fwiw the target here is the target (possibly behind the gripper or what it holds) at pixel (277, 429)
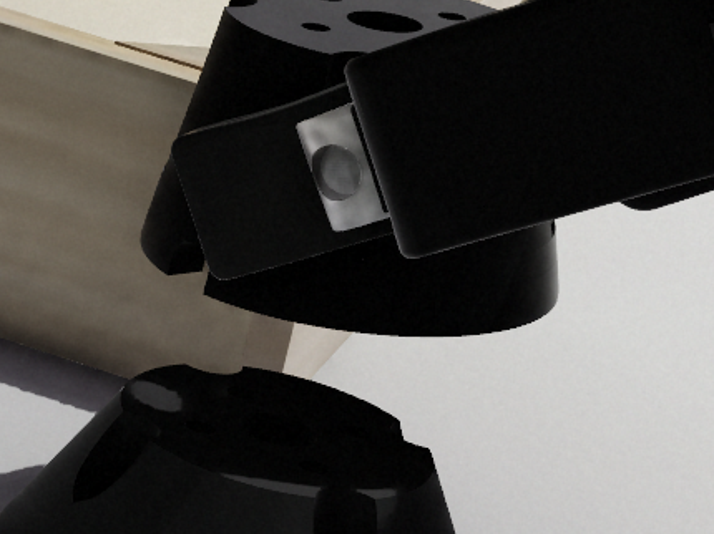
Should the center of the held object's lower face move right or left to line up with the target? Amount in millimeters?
Left, 4.4 mm
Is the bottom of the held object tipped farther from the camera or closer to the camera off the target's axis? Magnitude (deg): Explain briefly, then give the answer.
If it were straight, the held object would be seen about 71° from end-on
It's seen about 72° from end-on
Its top leans 72 - 71 = 1° farther from the camera, so its bottom points closer to the camera
Answer: Closer, 1 degree
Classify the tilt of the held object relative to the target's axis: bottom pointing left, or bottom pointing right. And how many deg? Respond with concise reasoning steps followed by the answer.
Bottom at [349, 264]
30 mm back along its center line: [377, 70]
If it were straight, that would be at [396, 75]
The difference has a component of 19.6 px left
At about 6.86 px/mm, that's 19.6 / 6.86 = 2.9 mm
Its top leans asin(2.9 / 30) = 6° that way, so its bottom points right
Answer: Right, 6 degrees
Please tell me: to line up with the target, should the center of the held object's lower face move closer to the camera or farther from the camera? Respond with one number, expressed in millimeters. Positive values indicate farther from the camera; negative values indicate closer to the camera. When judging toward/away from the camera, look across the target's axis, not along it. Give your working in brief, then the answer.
Bottom at [349, 264], target at [277, 429]
Gap along the axis ≈ 20.8 mm
Pushed straight on, it lands at [318, 391]
Its miss has a component of 46.4 px farther from the camera
Scale that way ≈ 2.41 px/mm
Offset = 46.4 / 2.41 = 19.3 mm
Answer: -19.3
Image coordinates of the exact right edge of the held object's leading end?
[558, 296]
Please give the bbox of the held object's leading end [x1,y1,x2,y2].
[141, 197, 558, 337]
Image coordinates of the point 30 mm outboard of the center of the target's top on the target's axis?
[324, 240]
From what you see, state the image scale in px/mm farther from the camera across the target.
2.5
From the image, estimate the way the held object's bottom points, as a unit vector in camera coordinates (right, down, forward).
[-0.13, 0.93, 0.34]
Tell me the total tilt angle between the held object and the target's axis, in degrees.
6 degrees
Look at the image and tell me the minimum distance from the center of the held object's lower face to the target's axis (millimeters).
19.8 mm
